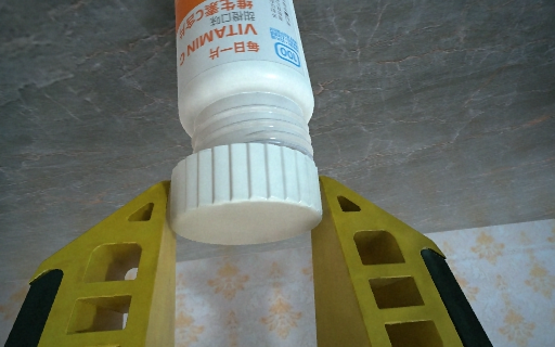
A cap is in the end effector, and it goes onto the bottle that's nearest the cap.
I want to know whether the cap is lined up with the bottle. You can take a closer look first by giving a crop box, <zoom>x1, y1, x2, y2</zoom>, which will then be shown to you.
<zoom>100, 40, 390, 330</zoom>
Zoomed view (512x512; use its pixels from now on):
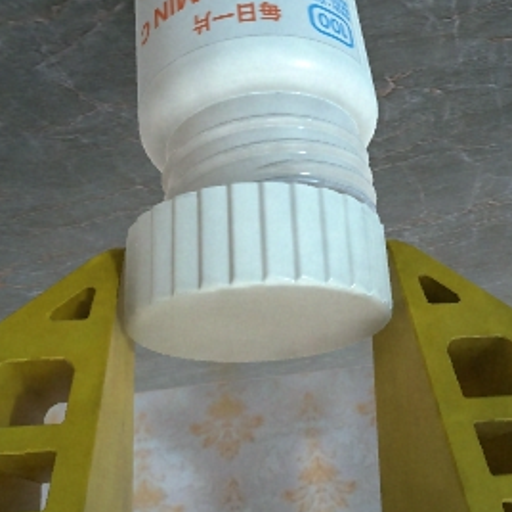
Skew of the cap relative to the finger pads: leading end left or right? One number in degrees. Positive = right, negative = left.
0
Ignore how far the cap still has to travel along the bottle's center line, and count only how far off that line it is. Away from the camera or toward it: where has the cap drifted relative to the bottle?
Toward it
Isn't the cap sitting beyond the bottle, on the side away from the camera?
No
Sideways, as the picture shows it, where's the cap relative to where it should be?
Too far left
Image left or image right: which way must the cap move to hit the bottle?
Image right
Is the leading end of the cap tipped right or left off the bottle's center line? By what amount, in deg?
right, 4°
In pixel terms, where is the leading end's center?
(257, 243)
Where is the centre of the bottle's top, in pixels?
(274, 235)
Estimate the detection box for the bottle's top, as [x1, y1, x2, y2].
[168, 183, 378, 275]
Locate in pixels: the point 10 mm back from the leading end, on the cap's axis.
(260, 301)
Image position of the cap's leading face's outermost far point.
(264, 287)
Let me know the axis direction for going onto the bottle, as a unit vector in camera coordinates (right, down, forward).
[-0.14, -0.90, 0.41]
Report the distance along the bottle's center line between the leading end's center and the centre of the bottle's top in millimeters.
3 mm
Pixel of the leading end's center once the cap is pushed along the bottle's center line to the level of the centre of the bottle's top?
(255, 229)
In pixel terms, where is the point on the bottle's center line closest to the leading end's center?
(275, 249)
